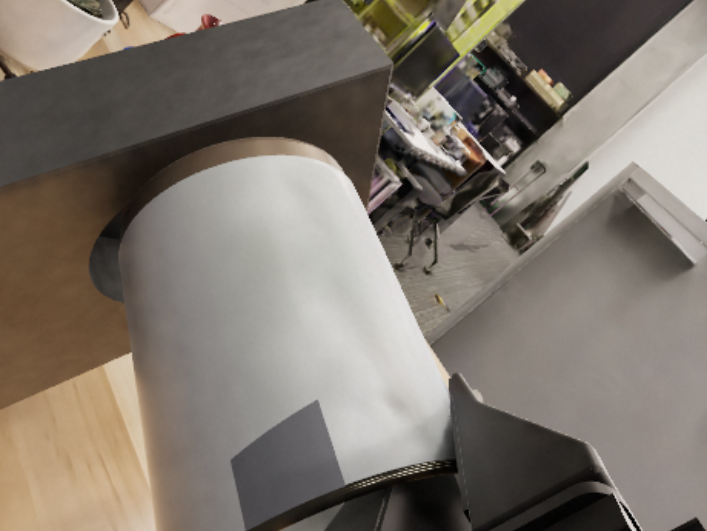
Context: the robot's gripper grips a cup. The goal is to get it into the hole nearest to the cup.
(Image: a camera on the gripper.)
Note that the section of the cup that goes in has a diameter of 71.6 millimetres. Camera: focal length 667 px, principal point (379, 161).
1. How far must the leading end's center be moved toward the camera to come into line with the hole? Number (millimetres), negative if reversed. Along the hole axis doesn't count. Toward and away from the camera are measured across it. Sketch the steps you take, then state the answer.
Leading end at (238, 212), hole at (203, 236)
Gap along the axis ≈ 9.0 mm
Pushed straight in, it lands at (226, 190)
Its miss has a component of 30.0 px toward the camera
Scale that way ≈ 1.74 px/mm
Offset = 30.0 / 1.74 = 17.2 mm
=> -17.2
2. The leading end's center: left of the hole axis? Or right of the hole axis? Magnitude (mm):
12.8 mm right
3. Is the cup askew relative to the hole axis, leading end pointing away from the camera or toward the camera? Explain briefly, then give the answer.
If it were straight, the cup would be seen about 57° from end-on
It's seen about 53° from end-on
Its rear end leans 57 - 53 = 4° toward the camera, so its leading end points away from the camera
=> Away
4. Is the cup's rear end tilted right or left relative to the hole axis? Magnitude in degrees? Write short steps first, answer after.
Leading end at (238, 212)
50 mm back along its center line: (282, 357)
If it were straight, that would be at (312, 349)
The difference has a component of 30.9 px left
At about 3.88 px/mm, that's 30.9 / 3.88 = 8.0 mm
Its rear end leans asin(8.0 / 50) = 9° that way, so its leading end points right
=> 9° left
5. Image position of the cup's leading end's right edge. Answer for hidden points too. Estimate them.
(342, 174)
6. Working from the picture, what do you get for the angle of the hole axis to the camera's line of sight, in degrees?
57
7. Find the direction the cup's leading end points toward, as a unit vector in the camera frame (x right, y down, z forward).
[-0.36, -0.72, 0.60]
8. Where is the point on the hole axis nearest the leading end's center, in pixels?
(213, 257)
